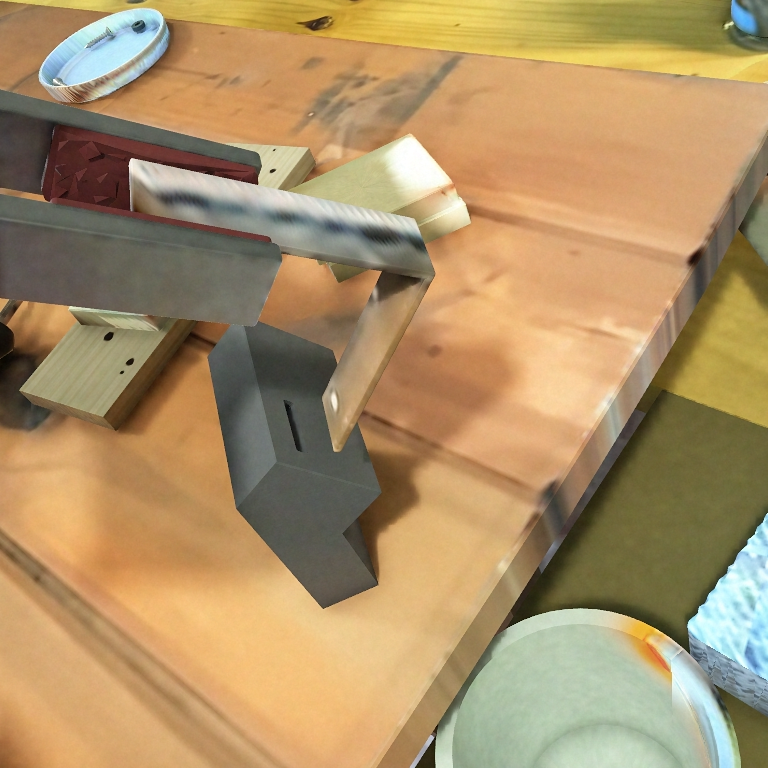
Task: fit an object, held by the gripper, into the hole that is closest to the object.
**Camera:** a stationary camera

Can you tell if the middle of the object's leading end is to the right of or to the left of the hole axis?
Right

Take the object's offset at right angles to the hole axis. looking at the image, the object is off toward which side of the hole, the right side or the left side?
the right side

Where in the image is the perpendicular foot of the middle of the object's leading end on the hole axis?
(319, 397)

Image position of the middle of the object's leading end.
(330, 424)

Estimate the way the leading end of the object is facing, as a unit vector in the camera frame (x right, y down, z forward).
[-0.39, 0.65, 0.65]

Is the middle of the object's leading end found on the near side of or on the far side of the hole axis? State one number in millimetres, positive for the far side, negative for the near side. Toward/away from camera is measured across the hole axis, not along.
-7.4

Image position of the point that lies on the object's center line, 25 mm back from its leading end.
(365, 362)

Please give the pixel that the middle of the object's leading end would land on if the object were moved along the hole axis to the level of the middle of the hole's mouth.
(305, 453)

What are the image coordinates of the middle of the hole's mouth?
(295, 425)

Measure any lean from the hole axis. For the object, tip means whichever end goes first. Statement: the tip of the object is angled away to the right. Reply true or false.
true

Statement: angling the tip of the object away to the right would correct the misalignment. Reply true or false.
false

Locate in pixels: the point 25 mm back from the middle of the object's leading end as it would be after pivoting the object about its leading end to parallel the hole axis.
(386, 361)

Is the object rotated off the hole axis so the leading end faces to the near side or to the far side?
Far side

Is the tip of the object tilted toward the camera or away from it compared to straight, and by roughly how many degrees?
Away from the camera, 15°

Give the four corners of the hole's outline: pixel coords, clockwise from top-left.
(283, 399), (293, 402), (308, 453), (296, 450)

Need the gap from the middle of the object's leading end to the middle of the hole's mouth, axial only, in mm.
12.3 mm

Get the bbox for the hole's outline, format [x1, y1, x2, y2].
[283, 399, 308, 453]
